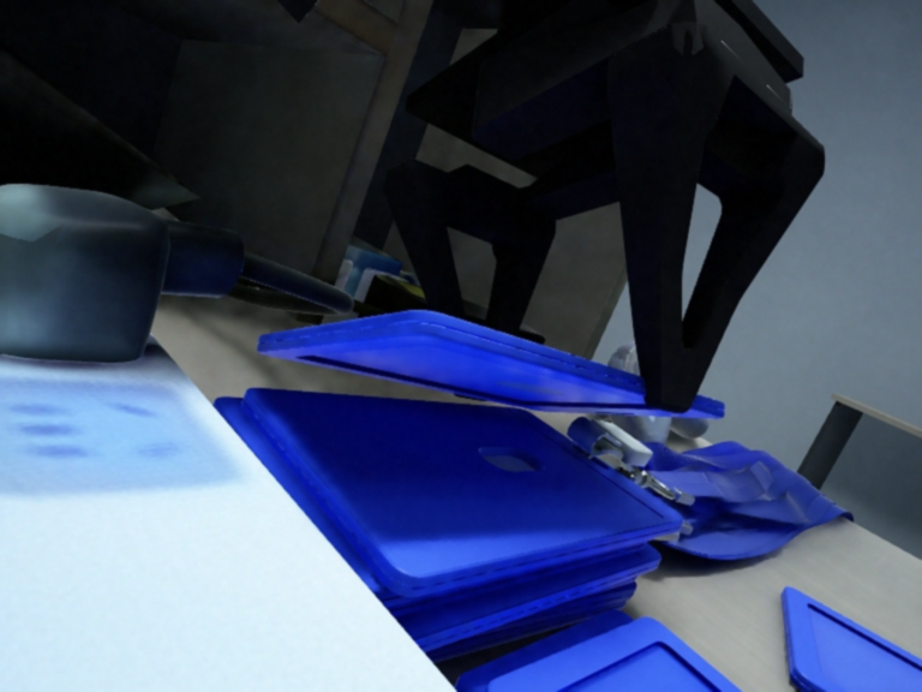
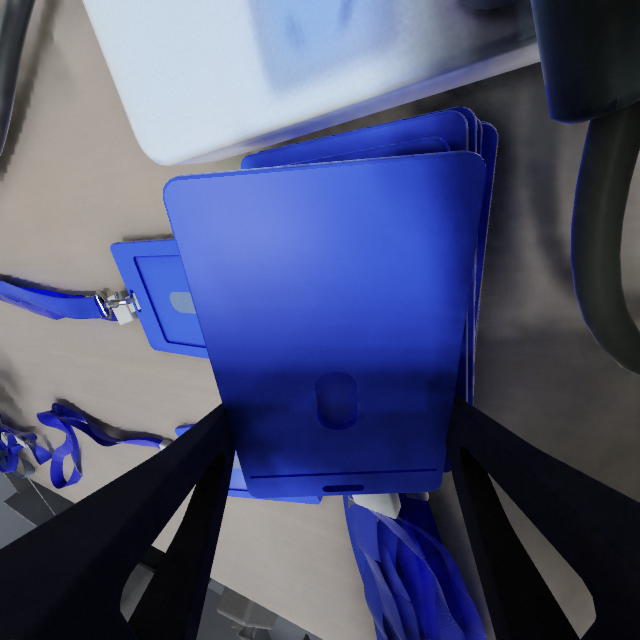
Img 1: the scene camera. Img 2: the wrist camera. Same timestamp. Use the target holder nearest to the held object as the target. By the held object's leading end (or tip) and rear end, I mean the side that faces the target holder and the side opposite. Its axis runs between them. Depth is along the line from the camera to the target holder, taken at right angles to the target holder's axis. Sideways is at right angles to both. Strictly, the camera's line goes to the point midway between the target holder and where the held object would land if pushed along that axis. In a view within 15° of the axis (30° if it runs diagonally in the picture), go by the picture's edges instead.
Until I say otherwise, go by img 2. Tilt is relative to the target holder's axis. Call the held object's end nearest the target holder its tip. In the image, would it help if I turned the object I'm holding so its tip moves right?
Yes

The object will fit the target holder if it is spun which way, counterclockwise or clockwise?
counterclockwise

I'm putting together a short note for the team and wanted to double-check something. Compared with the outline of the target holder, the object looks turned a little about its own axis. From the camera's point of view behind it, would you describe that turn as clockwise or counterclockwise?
Clockwise

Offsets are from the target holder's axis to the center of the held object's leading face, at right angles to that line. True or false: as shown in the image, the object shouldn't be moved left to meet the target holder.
False

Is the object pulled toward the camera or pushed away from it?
pulled
